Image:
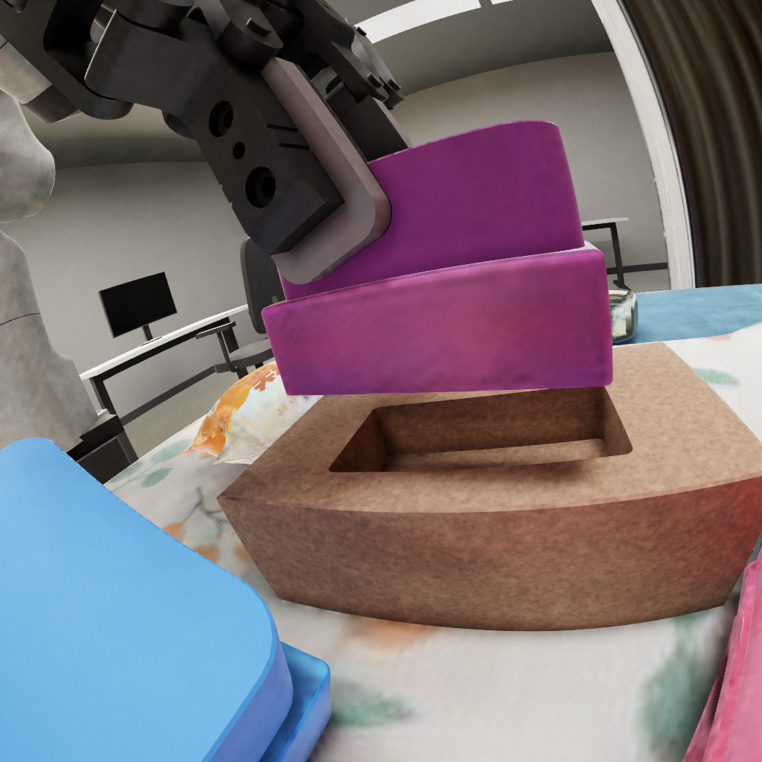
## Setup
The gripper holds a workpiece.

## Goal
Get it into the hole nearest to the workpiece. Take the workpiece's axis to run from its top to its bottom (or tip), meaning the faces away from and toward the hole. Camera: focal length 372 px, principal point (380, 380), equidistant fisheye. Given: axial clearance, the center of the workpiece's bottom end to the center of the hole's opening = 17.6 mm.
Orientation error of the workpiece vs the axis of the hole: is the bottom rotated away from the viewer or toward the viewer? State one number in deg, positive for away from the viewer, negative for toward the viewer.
-1
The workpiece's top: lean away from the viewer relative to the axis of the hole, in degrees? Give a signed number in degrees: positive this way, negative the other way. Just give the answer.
1
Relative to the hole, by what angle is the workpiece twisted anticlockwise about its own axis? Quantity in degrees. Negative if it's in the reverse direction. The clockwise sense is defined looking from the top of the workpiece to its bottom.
-8
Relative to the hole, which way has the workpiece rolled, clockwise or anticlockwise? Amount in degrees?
Clockwise, 8 deg
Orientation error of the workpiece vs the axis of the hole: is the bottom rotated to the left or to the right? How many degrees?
Left, 1 deg
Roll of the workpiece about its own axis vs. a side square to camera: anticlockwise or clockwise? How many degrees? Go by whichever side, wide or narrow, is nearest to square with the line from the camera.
Clockwise, 22 deg
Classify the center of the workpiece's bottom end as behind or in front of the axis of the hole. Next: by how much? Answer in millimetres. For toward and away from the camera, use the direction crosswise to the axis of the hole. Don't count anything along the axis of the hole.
In front, 2.6 mm
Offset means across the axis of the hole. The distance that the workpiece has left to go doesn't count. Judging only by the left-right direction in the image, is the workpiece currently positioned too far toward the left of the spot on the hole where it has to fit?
Yes
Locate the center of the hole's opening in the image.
(477, 426)
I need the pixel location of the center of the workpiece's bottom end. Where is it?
(446, 361)
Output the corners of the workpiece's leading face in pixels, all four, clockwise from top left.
(283, 396), (357, 348), (599, 328), (614, 386)
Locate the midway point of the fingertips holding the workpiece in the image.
(371, 218)
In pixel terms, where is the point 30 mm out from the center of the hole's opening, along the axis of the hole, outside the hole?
(452, 295)
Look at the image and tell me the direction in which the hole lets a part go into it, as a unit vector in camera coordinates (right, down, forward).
[0.26, 0.91, 0.32]
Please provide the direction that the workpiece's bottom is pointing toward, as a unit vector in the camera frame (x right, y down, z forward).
[0.23, 0.92, 0.32]
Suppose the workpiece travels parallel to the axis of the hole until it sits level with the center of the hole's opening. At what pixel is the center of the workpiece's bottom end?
(461, 435)
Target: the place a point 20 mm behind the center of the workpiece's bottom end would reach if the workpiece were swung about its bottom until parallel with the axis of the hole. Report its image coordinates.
(423, 263)
